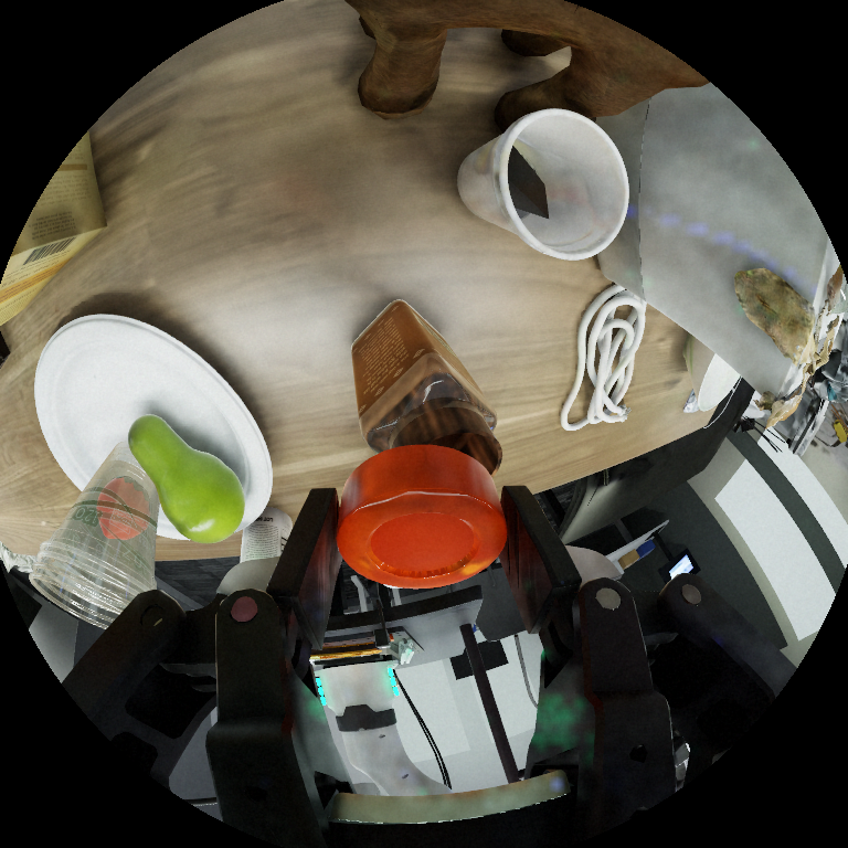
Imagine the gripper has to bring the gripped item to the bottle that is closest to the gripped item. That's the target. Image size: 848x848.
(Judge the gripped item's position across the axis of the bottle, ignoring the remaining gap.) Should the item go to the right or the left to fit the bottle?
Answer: It should go to the right.
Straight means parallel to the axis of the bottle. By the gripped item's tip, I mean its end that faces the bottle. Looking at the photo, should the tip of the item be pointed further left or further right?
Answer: It should be pointed further left.
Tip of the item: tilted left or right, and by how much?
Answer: Right by 8°
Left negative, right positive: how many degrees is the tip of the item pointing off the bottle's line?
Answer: 8°
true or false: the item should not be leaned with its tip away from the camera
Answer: true
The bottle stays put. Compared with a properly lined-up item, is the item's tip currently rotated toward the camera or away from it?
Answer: The tip is rotated 11° away from the camera.
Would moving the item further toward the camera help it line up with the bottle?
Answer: No
